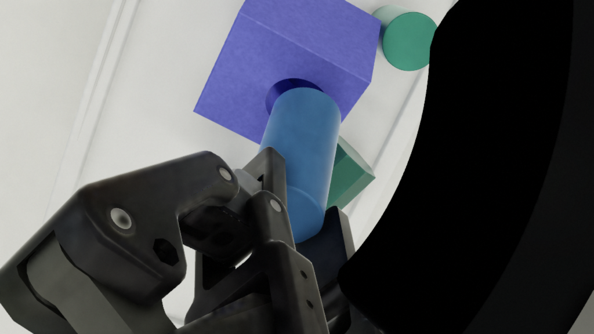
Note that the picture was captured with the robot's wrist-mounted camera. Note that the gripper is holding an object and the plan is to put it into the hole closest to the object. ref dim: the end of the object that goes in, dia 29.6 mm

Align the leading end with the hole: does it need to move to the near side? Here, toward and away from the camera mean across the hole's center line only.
No

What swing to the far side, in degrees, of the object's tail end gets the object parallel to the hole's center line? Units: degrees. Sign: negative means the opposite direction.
1

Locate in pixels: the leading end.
(306, 115)

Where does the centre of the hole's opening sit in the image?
(297, 106)

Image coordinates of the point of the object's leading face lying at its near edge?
(315, 88)

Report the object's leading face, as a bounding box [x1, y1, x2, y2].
[272, 86, 341, 143]

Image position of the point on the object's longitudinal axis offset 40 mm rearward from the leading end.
(290, 178)

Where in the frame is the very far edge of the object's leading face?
(298, 141)

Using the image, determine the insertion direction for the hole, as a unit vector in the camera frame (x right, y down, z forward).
[0.19, -0.65, 0.73]

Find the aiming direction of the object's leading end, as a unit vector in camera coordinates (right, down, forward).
[0.16, -0.65, 0.74]

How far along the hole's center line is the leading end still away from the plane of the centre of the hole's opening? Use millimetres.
20.4 mm

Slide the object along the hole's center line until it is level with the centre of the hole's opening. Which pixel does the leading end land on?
(314, 89)

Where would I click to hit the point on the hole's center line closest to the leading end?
(288, 133)

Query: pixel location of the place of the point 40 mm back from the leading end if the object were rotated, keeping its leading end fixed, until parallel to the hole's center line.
(288, 178)
